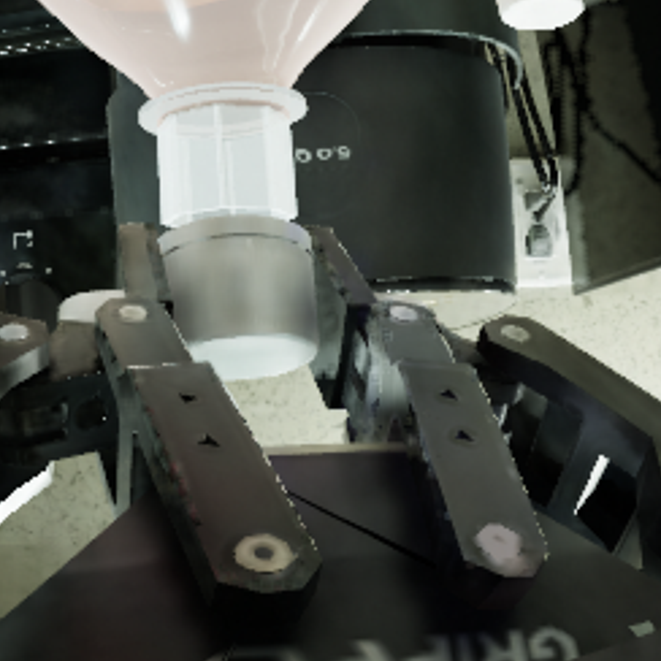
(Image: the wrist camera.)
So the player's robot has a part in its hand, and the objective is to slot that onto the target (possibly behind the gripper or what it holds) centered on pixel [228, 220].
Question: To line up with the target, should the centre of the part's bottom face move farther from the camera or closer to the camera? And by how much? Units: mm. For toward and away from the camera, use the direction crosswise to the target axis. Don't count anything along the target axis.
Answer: Hard to tell from this view: probably between 9 mm closer and 4 mm farther. A closer look or another angle would help.

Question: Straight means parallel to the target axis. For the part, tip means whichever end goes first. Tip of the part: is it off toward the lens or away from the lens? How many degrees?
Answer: Away from the lens, 16°

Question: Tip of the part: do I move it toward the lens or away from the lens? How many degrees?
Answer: Toward the lens, 16°

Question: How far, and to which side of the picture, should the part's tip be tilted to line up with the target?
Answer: 2° to the right

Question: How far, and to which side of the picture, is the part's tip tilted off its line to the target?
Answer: 2° to the left

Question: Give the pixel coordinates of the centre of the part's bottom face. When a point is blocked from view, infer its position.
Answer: (231,247)

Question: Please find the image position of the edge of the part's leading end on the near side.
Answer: (228,210)

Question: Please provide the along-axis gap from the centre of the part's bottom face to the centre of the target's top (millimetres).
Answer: 5

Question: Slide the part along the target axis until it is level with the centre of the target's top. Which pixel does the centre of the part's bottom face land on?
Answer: (229,223)
